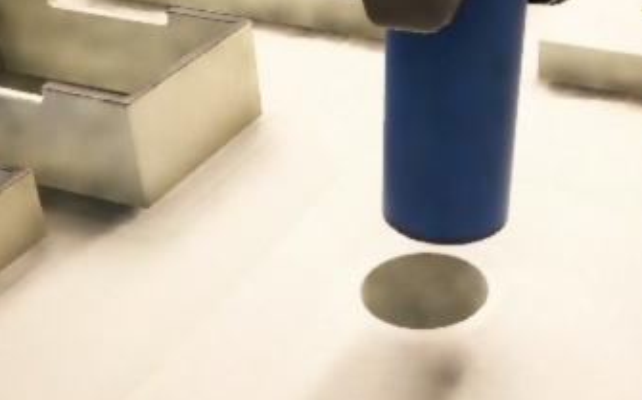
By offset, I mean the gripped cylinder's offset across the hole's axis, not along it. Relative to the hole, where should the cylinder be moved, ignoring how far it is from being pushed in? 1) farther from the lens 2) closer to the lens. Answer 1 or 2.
1

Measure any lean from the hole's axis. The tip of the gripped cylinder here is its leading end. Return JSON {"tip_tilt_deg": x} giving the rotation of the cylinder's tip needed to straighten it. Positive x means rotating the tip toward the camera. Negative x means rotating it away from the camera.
{"tip_tilt_deg": -2.7}

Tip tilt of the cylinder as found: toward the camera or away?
As found, the tip is tilted 2.7° toward the camera.

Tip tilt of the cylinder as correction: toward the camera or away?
As correction, the tip should be tilted 2.7° away from the camera.

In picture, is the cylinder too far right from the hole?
Yes

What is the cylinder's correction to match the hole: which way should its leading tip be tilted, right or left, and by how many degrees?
Right, 3.6 degrees

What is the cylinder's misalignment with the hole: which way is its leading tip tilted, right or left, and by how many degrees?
Left, 3.6 degrees

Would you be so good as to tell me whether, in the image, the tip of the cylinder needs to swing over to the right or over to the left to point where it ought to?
It needs to swing 3.6° over to the right.
